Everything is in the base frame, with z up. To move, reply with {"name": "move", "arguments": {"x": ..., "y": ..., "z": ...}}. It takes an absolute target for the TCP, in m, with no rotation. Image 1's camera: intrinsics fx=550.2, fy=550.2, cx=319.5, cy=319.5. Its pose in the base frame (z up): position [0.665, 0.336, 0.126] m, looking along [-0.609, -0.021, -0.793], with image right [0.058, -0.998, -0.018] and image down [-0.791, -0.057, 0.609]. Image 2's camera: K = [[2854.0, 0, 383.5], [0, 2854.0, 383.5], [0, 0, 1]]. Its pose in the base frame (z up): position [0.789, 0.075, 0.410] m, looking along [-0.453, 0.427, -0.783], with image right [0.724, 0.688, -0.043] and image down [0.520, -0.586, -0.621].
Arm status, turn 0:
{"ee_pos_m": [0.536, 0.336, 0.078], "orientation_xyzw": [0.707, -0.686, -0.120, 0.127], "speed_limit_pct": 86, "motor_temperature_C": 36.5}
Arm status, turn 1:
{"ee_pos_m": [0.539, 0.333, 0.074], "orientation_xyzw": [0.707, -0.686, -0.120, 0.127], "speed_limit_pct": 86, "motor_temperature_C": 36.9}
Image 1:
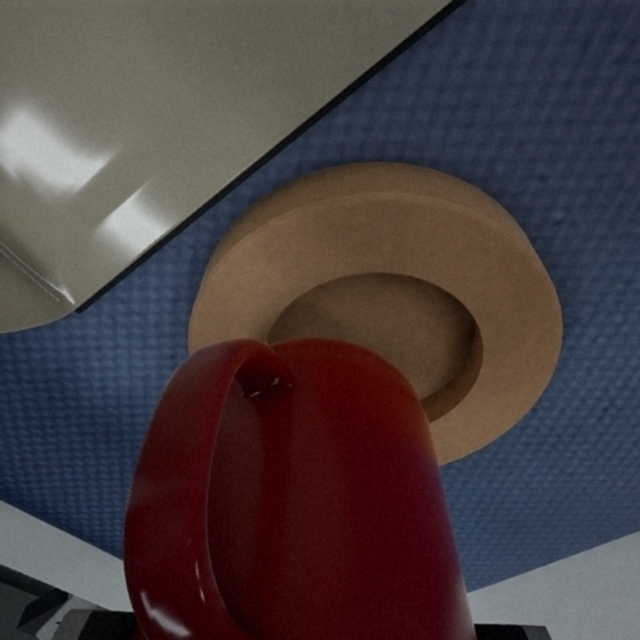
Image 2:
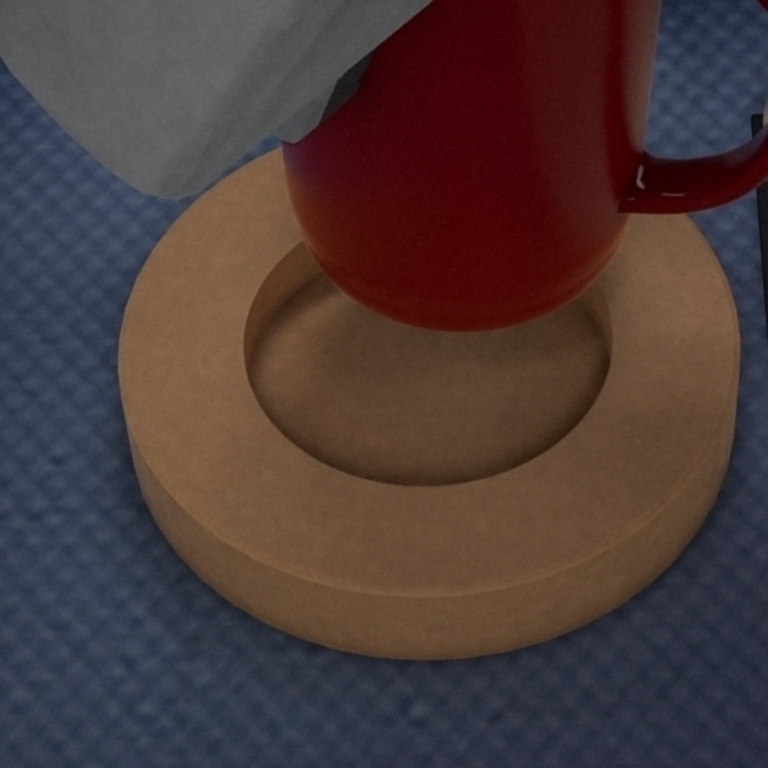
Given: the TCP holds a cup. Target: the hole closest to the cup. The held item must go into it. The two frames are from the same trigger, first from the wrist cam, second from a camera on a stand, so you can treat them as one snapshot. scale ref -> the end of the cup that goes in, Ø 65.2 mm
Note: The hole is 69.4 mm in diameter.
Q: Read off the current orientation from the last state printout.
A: [0.707, -0.686, -0.120, 0.127]
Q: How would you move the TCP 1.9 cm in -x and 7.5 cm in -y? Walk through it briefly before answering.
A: Now at [0.539, 0.333, 0.074]
Move by [-0.019, -0.075, 0.000]
x: 0.539 - 0.019 = 0.520
y: 0.333 - 0.075 = 0.258
z: 0.074 + 0.000 = 0.074
So: {"name": "move", "arguments": {"x": 0.520, "y": 0.258, "z": 0.074}}
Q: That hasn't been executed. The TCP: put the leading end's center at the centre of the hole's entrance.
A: {"name": "move", "arguments": {"x": 0.545, "y": 0.316, "z": 0.057}}
